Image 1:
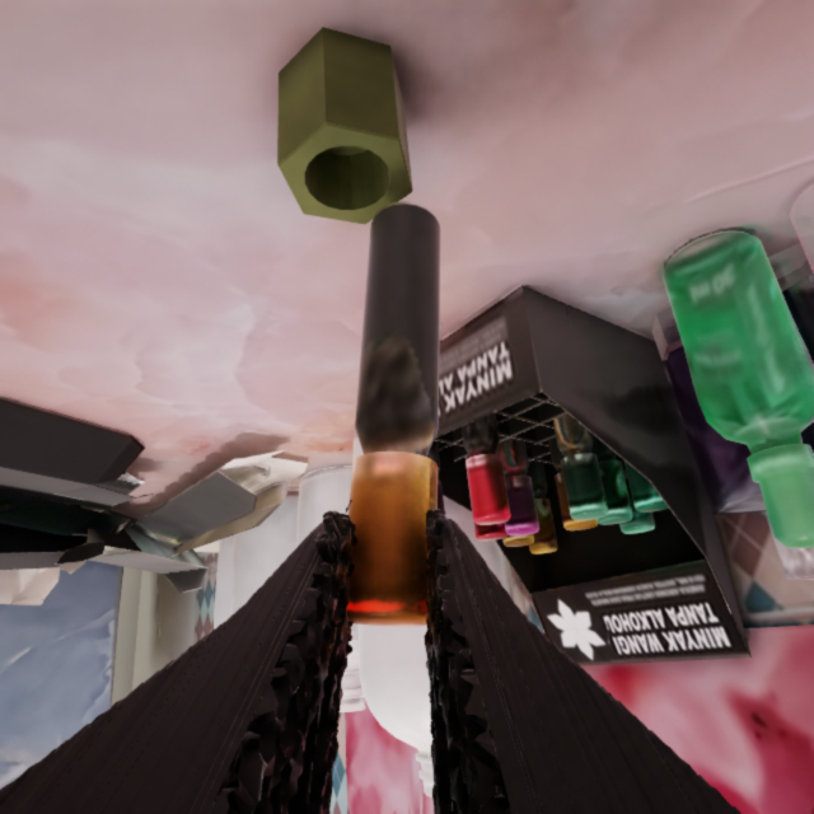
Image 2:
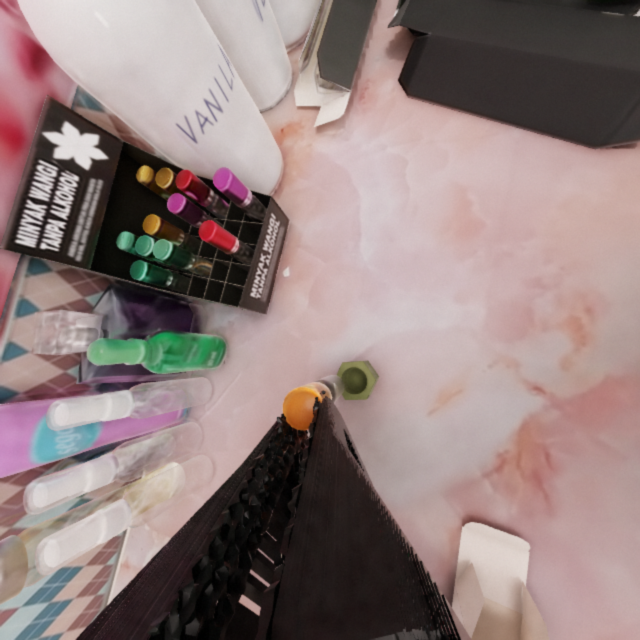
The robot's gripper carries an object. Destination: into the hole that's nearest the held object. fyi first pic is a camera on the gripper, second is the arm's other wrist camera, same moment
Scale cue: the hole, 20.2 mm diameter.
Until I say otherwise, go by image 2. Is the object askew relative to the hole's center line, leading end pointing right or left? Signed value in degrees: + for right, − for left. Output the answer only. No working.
-7
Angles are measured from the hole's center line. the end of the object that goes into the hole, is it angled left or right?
left
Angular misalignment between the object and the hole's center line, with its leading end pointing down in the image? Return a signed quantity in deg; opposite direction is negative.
+1
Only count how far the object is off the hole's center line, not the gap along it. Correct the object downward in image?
No
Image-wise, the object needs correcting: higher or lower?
Higher
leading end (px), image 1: (405, 225)
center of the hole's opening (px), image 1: (347, 180)
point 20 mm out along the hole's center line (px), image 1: (351, 248)
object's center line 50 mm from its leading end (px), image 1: (395, 422)
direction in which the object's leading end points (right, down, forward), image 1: [0.04, -0.91, 0.42]
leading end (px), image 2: (333, 386)
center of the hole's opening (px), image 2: (353, 380)
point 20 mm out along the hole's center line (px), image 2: (348, 383)
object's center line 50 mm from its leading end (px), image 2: (320, 395)
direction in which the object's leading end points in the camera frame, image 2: [0.20, 0.16, 0.97]
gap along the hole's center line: 12.8 mm
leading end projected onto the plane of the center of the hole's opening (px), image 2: (337, 384)
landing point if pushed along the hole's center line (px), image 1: (401, 183)
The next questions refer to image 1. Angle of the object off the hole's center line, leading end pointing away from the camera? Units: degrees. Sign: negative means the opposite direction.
+2
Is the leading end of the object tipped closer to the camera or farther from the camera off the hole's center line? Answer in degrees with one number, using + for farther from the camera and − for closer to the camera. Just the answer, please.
+2
